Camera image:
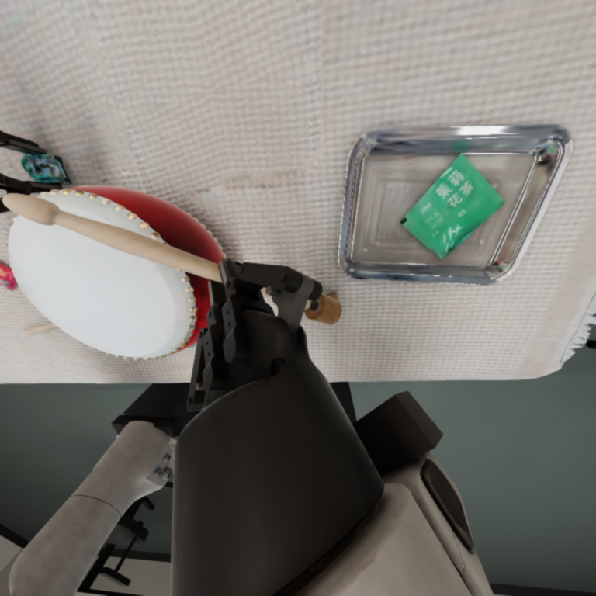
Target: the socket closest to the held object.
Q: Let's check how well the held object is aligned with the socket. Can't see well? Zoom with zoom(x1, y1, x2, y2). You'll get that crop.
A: zoom(270, 240, 370, 340)
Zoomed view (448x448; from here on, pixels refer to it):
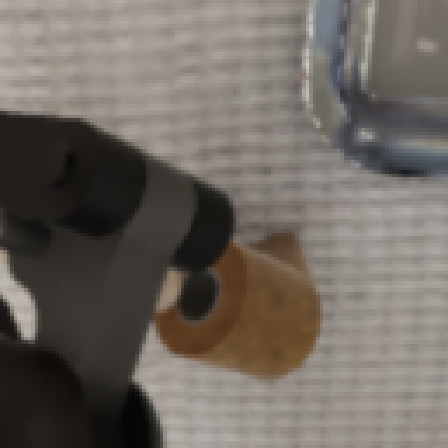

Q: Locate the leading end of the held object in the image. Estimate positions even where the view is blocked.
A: [165, 288]

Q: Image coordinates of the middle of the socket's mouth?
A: [197, 294]

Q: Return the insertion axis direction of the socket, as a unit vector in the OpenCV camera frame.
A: [0.72, 0.27, 0.65]

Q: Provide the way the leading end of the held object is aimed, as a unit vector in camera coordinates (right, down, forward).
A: [0.69, 0.25, 0.68]

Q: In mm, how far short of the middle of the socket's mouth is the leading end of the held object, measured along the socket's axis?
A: 15.9 mm

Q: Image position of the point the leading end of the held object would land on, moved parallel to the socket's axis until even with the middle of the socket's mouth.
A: [199, 301]

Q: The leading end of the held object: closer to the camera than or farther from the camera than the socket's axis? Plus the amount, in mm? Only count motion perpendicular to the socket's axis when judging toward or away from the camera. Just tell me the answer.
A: 1.7 mm closer
